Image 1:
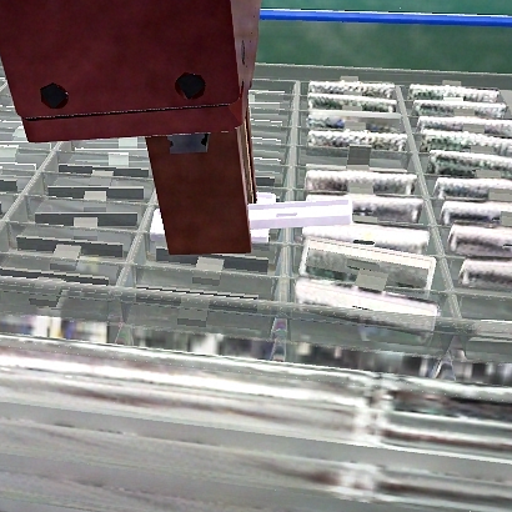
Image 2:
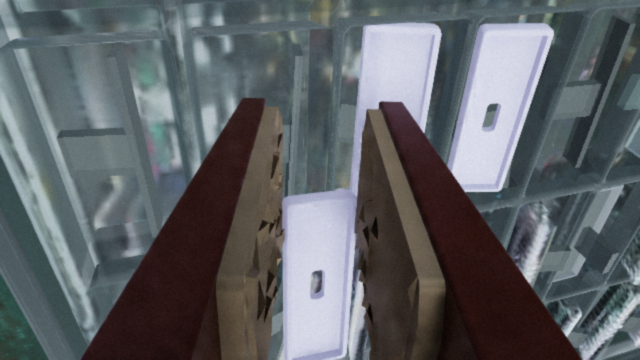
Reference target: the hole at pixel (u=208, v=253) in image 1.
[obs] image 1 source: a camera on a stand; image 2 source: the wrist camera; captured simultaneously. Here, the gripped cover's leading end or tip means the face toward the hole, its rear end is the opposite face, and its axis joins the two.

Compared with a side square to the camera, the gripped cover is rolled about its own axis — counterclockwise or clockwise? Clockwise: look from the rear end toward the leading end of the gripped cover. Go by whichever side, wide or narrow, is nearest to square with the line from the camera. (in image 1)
clockwise
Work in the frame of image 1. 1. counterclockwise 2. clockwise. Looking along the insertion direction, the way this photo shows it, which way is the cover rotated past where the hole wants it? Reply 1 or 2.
2
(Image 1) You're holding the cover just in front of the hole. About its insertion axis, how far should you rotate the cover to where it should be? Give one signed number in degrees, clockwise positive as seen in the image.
-3°
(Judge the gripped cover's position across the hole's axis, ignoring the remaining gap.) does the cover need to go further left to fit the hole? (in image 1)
yes
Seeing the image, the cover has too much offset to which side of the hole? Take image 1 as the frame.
The right
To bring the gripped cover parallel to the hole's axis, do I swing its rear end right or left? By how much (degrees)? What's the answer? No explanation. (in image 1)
right, 9°
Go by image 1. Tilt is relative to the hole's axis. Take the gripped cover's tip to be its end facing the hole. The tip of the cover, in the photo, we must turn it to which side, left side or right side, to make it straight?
left
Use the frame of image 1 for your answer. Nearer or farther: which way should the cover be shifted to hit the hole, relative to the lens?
Nearer
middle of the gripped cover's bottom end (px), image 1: (286, 220)
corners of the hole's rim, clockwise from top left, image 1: (143, 233), (282, 244), (279, 275), (132, 263)
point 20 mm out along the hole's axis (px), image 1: (212, 189)
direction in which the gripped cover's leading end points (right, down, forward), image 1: [0.18, 0.88, 0.45]
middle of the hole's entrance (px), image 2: (266, 156)
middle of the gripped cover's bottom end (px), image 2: (315, 279)
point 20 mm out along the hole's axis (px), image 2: (298, 238)
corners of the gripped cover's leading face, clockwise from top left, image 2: (281, 195), (352, 187), (341, 345), (283, 357)
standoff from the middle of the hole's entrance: 10 mm
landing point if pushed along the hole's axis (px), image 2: (300, 241)
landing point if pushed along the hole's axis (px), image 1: (283, 251)
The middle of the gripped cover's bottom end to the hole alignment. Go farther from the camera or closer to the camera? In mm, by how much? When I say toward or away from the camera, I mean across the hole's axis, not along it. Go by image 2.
closer, 22 mm
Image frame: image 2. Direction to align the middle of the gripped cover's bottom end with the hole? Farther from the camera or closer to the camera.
closer
